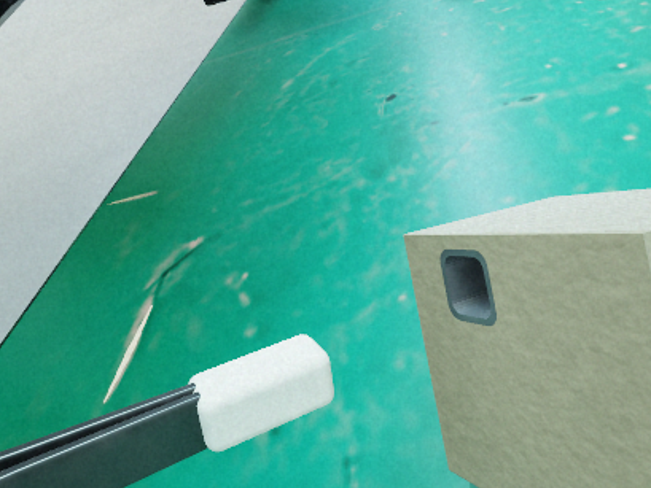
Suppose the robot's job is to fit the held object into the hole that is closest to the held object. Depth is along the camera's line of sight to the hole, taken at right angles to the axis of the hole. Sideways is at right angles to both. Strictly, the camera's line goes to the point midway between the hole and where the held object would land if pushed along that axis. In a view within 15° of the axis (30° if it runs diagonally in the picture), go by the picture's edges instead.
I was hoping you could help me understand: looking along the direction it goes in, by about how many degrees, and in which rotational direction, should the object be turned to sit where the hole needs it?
17° counterclockwise
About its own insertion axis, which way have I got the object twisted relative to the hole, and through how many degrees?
Clockwise, through 17 degrees.
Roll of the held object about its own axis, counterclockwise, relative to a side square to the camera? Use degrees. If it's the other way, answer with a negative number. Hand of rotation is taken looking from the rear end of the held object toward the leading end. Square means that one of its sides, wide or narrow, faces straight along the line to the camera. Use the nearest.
-36
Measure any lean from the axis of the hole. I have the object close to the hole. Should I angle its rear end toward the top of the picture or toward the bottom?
Top
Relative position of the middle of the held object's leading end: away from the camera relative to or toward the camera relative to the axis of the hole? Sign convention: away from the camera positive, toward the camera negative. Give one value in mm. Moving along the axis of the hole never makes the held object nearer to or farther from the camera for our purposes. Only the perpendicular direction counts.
-3
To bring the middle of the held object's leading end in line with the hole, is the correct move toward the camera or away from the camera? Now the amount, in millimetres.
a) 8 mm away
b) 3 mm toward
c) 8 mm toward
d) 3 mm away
d
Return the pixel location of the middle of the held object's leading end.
(322, 364)
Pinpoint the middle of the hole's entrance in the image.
(466, 286)
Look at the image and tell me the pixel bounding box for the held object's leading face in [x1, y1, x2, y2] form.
[306, 327, 340, 404]
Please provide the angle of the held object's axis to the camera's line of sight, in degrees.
72 deg
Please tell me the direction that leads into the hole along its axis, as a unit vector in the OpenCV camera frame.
[0.89, -0.18, 0.42]
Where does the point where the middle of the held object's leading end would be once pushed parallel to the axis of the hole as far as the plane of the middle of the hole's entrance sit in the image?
(485, 309)
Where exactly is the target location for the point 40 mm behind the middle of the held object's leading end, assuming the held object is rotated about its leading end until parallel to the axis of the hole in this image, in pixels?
(19, 467)
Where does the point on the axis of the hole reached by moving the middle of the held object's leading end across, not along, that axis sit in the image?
(307, 336)
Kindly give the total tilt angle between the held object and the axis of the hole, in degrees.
4 deg
